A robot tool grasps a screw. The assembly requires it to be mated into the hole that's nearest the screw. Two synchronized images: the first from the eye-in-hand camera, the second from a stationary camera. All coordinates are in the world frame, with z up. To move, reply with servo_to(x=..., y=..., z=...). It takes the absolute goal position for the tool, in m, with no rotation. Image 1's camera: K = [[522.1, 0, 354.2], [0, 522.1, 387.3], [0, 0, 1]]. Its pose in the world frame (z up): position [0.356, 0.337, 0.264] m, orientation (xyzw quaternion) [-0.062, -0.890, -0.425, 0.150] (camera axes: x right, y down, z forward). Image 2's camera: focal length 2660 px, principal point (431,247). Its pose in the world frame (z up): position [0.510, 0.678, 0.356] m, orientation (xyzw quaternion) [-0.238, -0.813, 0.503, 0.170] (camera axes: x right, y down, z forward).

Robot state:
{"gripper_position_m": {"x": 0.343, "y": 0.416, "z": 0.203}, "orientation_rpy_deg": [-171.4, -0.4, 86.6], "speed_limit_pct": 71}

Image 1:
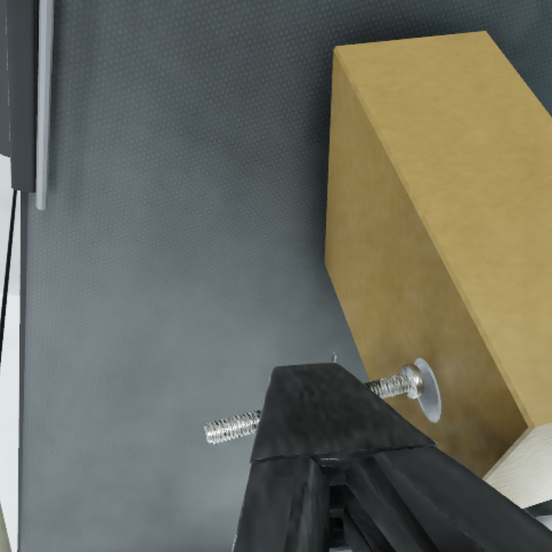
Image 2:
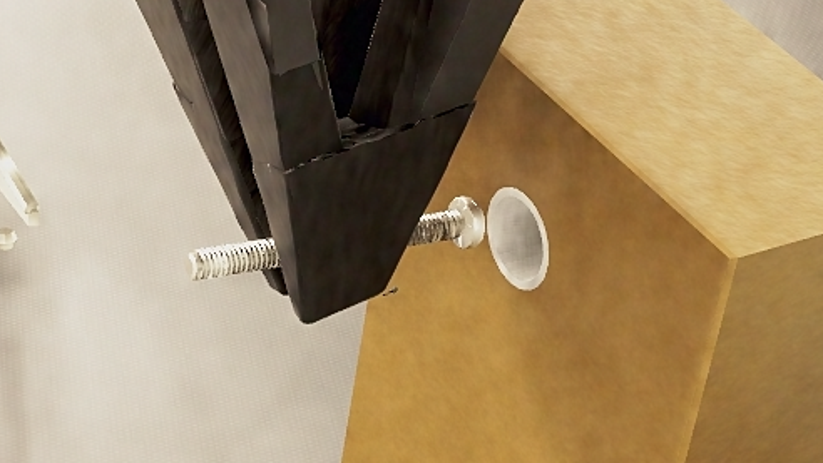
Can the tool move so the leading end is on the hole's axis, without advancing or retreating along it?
servo_to(x=0.343, y=0.422, z=0.202)
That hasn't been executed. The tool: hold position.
servo_to(x=0.343, y=0.416, z=0.203)
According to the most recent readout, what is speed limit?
71%
